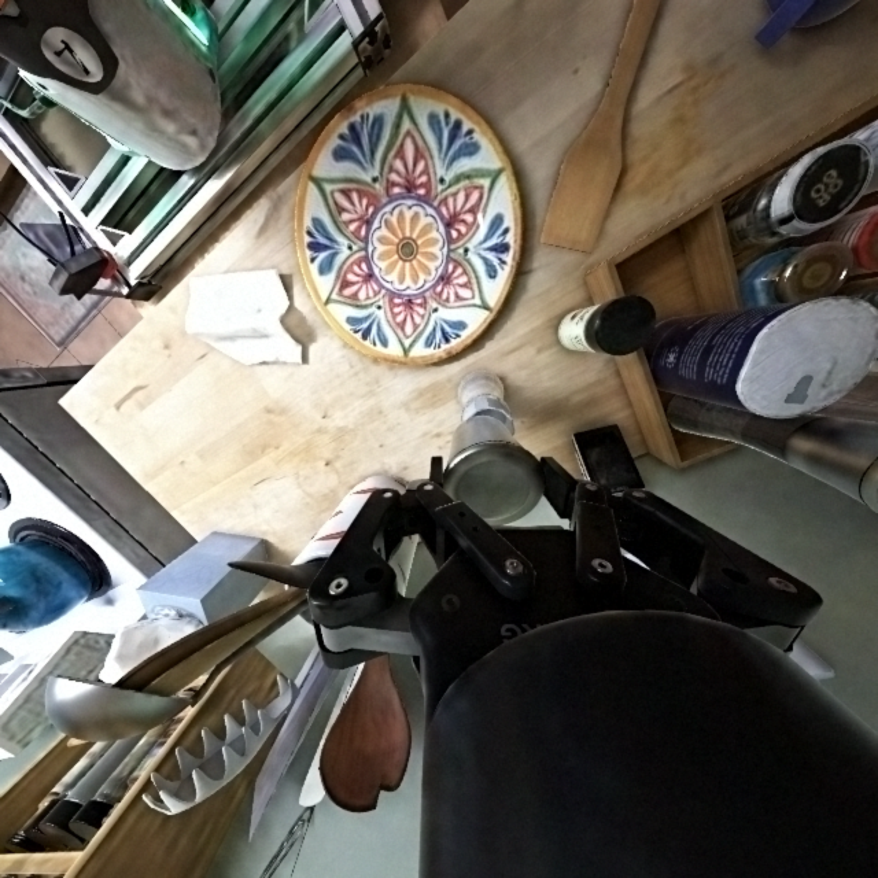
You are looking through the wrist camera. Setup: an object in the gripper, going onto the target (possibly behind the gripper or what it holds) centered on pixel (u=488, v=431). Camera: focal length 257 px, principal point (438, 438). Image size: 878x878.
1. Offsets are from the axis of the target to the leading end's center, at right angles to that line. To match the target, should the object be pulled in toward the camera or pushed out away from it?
Pulled in
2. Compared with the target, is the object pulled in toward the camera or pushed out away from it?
Pushed out
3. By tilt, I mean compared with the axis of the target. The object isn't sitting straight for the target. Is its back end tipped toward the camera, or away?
Away
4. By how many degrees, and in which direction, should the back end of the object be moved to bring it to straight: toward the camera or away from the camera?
8.6°, toward the camera
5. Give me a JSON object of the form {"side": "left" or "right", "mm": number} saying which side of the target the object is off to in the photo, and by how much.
{"side": "left", "mm": 8}
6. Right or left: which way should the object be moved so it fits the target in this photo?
right
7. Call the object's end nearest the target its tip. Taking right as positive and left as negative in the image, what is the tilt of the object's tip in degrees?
-3.3°
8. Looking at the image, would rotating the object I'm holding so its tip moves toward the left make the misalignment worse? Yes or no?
Yes
